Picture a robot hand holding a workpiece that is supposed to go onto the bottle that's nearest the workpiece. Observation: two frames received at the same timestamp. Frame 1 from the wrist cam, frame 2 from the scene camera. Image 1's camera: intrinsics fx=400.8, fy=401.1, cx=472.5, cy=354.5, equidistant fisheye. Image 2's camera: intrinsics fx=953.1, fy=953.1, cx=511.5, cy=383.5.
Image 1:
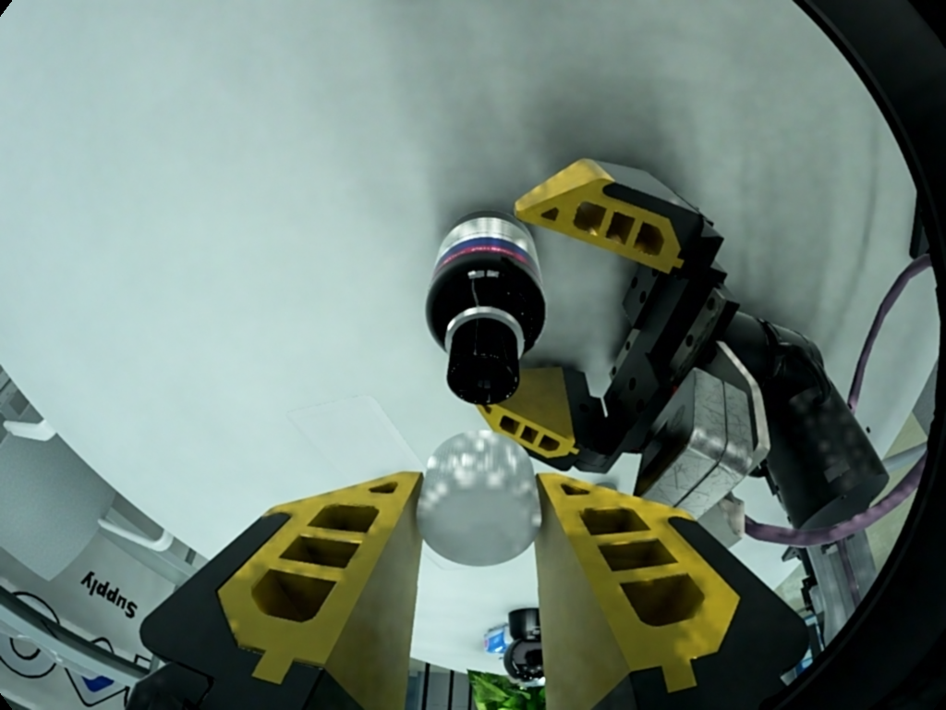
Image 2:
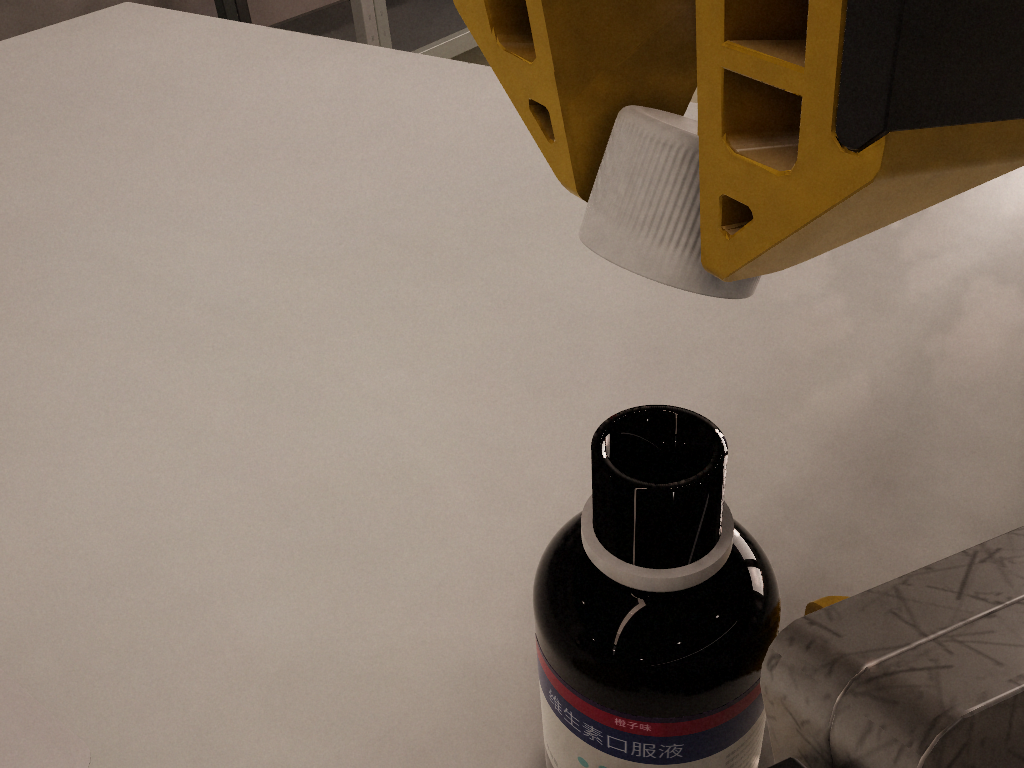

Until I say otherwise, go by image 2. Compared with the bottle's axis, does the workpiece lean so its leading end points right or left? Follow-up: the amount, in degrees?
Left, 17.9°

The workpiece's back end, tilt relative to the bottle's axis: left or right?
Right

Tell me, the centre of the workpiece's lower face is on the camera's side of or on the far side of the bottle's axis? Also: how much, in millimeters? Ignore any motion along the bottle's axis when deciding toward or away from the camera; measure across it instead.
Camera's side, 0.4 mm

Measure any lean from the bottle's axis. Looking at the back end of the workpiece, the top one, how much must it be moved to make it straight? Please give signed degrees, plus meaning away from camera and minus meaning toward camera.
-16.5°

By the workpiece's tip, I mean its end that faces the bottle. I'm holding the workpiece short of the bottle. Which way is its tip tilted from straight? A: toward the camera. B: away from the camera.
A
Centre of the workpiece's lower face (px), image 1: [480, 477]
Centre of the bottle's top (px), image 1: [482, 380]
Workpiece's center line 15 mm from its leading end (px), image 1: [478, 513]
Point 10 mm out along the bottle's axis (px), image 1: [482, 403]
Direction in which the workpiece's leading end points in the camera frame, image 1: [0.04, -0.26, 0.96]
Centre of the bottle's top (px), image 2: [658, 446]
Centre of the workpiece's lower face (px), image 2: [665, 261]
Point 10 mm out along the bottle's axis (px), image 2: [660, 400]
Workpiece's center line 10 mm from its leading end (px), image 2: [689, 197]
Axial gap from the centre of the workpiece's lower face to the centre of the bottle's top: 36.3 mm
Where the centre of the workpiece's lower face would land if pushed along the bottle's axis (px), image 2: [659, 447]
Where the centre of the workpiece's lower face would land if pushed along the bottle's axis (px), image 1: [484, 380]
